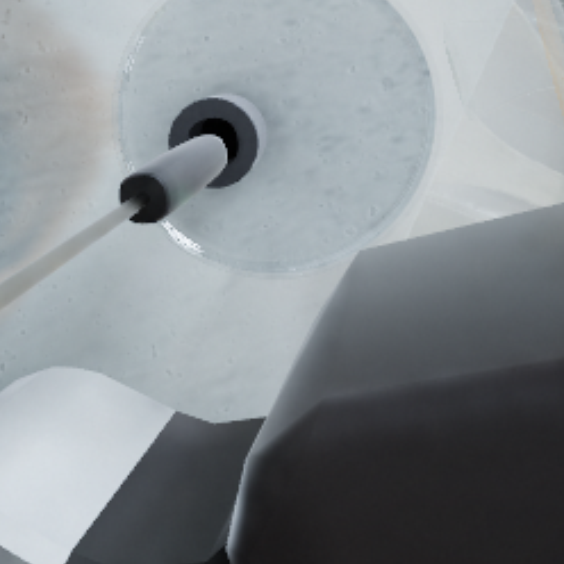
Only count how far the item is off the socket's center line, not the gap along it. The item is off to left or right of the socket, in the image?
Right

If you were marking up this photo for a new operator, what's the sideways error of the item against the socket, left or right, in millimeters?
Right, 2.8 mm

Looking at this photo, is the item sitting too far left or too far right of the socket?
It's sitting too far right.
